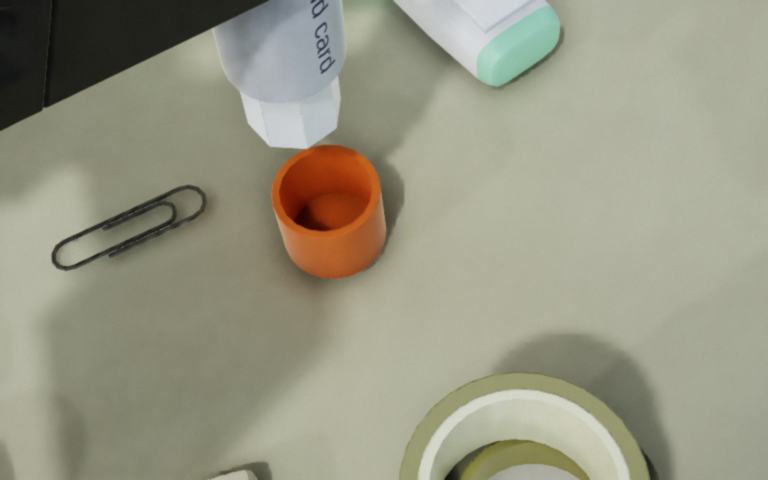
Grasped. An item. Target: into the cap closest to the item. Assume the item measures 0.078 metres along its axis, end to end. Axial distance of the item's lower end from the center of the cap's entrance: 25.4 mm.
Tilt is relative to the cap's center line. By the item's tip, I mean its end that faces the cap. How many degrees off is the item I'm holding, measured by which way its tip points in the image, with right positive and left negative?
-1.8°

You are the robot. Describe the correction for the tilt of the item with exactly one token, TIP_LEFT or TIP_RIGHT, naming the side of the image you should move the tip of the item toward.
TIP_RIGHT

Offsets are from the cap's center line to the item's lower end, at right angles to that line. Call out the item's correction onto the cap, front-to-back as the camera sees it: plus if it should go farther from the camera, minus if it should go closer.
-1.9 mm

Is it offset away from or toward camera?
Away

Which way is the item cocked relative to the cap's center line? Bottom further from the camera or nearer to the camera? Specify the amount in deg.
further, 0.8°

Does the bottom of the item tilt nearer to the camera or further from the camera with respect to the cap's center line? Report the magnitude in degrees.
further, 0.8°

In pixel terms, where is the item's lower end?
(294, 110)

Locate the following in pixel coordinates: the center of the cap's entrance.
(325, 190)

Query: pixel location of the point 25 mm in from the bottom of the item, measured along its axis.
(277, 18)

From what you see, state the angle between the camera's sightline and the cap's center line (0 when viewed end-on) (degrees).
31.6°

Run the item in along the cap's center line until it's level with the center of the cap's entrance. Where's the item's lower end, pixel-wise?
(312, 184)

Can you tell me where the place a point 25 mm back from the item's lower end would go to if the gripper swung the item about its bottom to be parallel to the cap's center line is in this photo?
(272, 17)

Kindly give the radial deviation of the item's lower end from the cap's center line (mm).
2.9 mm
